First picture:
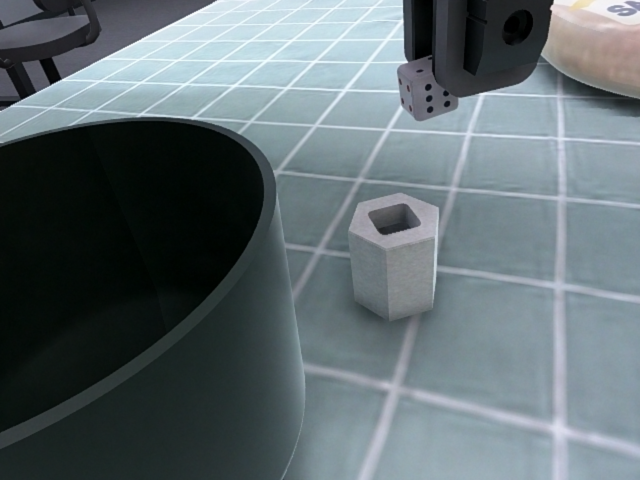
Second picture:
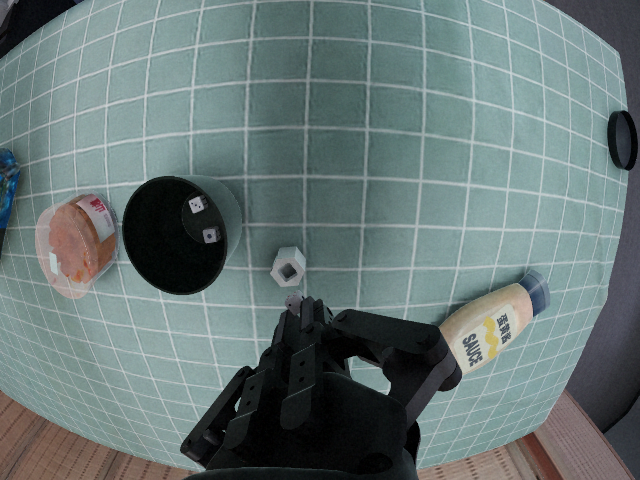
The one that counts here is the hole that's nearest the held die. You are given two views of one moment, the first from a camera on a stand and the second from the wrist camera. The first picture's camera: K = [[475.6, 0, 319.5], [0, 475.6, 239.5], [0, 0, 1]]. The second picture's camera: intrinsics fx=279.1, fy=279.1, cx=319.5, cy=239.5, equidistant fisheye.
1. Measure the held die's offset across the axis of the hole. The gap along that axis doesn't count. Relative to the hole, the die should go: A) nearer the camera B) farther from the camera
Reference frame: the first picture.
A
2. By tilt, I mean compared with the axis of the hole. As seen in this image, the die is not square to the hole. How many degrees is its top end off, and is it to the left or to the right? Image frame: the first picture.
6 degrees, to the left
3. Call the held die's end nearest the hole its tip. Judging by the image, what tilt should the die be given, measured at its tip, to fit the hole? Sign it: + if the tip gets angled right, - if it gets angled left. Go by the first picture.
-6°
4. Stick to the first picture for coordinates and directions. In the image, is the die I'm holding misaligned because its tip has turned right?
Yes
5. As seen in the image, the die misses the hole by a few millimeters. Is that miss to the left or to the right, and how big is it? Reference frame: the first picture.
To the right, 9 mm
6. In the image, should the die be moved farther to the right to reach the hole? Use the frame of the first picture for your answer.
No
